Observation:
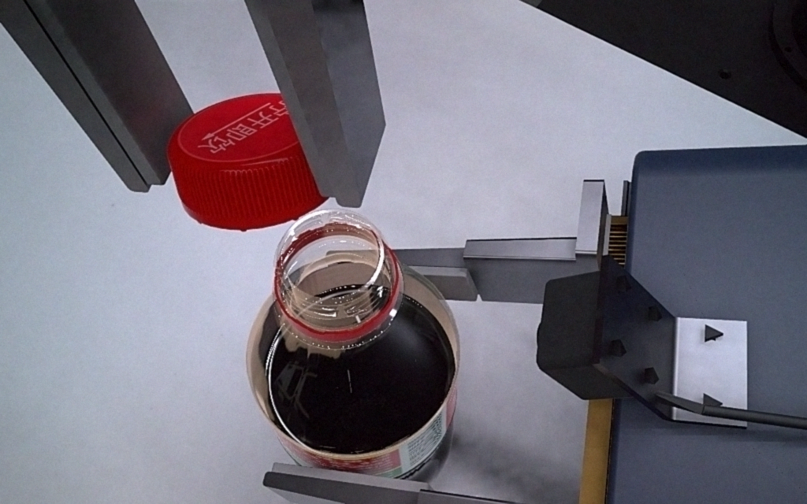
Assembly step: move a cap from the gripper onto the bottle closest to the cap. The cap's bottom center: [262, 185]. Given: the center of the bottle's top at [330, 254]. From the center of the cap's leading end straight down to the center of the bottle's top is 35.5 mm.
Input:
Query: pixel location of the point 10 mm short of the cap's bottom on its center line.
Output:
[251, 138]
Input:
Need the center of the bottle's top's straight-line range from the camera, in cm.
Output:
18.2 cm
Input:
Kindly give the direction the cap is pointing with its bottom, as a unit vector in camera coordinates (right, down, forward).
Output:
[0.09, 0.80, 0.60]
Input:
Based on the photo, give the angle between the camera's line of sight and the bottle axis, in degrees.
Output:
29.3
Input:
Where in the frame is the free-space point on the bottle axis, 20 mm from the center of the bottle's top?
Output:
[320, 208]
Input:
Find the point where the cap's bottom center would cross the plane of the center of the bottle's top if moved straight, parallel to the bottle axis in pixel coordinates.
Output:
[291, 272]
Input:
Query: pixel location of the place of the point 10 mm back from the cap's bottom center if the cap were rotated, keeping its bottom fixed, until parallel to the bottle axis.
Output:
[251, 154]
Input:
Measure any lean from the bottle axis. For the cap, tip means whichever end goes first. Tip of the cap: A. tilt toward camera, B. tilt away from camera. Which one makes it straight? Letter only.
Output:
B
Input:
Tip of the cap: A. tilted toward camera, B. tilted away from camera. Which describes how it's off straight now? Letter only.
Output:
A
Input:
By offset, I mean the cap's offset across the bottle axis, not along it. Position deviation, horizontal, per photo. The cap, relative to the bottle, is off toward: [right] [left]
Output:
Left
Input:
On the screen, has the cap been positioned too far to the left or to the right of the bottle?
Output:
It has been positioned too far to the left.
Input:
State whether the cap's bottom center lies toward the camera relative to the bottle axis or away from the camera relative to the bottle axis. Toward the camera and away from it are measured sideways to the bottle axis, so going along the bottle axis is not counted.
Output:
toward
